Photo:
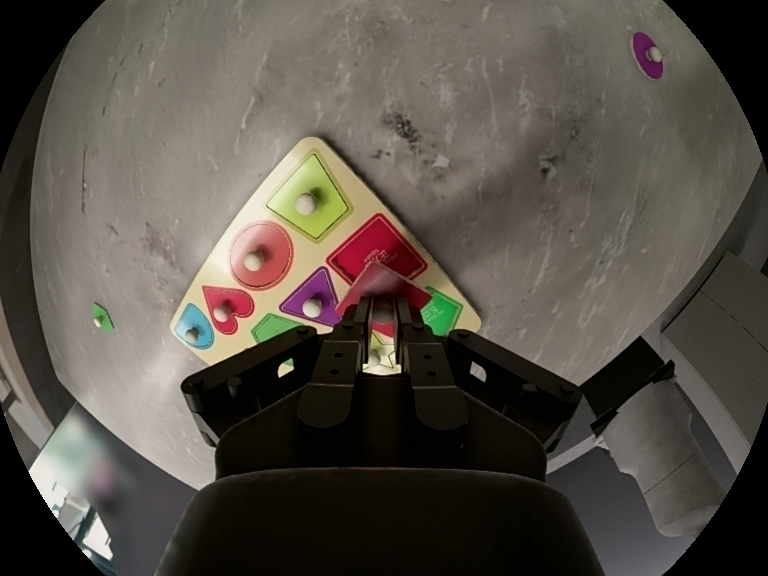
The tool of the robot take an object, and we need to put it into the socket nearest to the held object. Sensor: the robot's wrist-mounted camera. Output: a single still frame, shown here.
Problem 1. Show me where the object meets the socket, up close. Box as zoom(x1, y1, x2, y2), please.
zoom(280, 170, 470, 360)
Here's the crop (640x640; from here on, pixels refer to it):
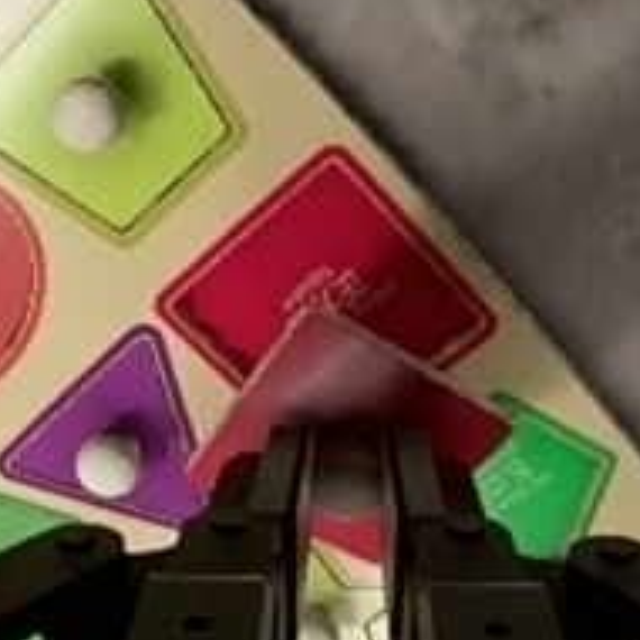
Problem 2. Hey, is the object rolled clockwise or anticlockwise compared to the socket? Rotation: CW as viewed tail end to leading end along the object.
Anticlockwise
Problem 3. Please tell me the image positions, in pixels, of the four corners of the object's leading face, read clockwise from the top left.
(309, 297), (518, 416), (378, 556), (185, 465)
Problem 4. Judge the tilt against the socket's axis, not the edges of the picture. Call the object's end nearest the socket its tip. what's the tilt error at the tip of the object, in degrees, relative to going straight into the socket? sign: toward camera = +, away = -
+9°
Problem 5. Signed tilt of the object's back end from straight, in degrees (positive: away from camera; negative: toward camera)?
+9°
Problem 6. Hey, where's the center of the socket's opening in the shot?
(325, 314)
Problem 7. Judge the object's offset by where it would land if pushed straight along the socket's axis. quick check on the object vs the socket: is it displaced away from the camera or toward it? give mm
away from the camera, 14 mm
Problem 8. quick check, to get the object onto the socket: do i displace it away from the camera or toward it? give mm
toward the camera, 14 mm
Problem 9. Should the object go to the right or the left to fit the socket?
It should go to the left.
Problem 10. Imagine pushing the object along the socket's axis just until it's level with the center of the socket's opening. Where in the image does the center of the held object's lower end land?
(349, 379)
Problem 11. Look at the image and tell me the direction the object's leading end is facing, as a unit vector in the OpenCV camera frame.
[0.01, -0.61, 0.79]
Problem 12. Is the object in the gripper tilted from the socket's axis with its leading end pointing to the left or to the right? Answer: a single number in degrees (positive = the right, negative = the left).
-1
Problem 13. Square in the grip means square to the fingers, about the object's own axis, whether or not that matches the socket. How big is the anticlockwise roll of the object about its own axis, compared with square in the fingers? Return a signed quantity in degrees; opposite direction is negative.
-32
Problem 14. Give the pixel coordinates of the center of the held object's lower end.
(347, 441)
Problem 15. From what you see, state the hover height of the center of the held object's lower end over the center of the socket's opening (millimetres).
23 mm
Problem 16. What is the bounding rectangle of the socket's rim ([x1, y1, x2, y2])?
[165, 156, 486, 452]
